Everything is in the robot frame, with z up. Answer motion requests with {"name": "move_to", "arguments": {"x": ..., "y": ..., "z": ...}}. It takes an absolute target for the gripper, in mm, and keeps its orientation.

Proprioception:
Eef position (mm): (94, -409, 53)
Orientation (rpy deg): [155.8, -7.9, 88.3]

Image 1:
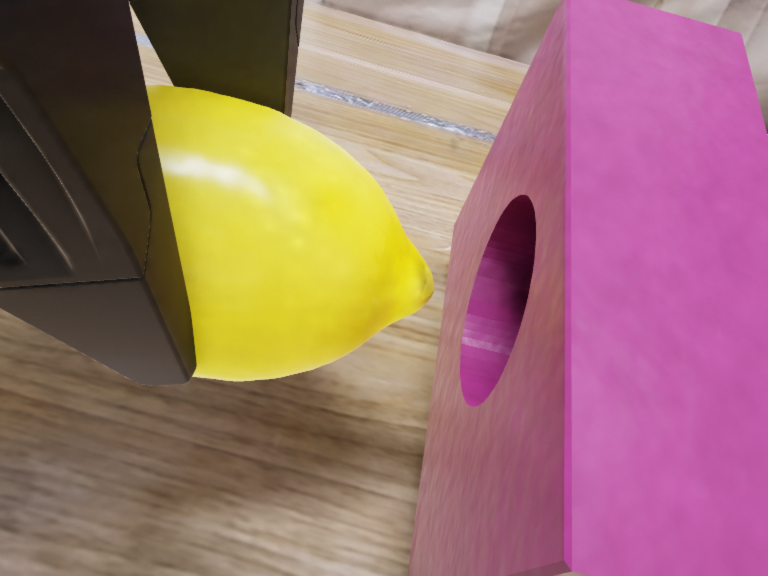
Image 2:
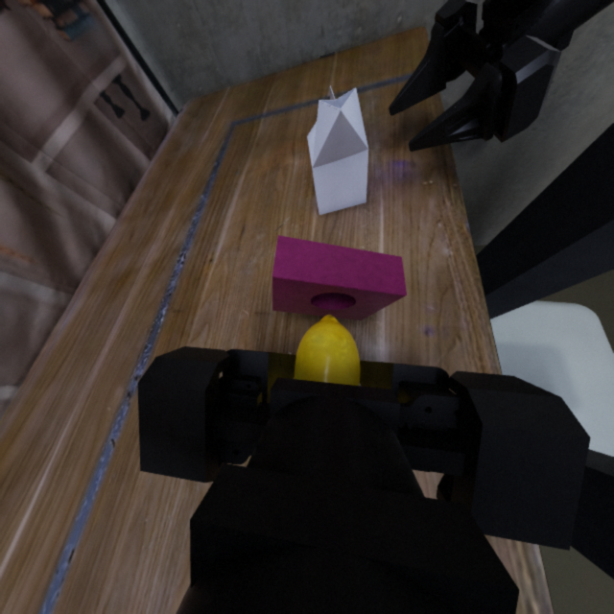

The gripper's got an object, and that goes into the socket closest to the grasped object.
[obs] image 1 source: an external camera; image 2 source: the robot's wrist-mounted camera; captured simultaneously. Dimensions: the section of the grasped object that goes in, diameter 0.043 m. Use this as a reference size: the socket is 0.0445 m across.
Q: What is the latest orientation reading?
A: [155.8, -7.9, 88.3]
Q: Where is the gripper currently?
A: (94, -409, 53)
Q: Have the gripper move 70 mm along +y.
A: {"name": "move_to", "arguments": {"x": 94, "y": -339, "z": 53}}
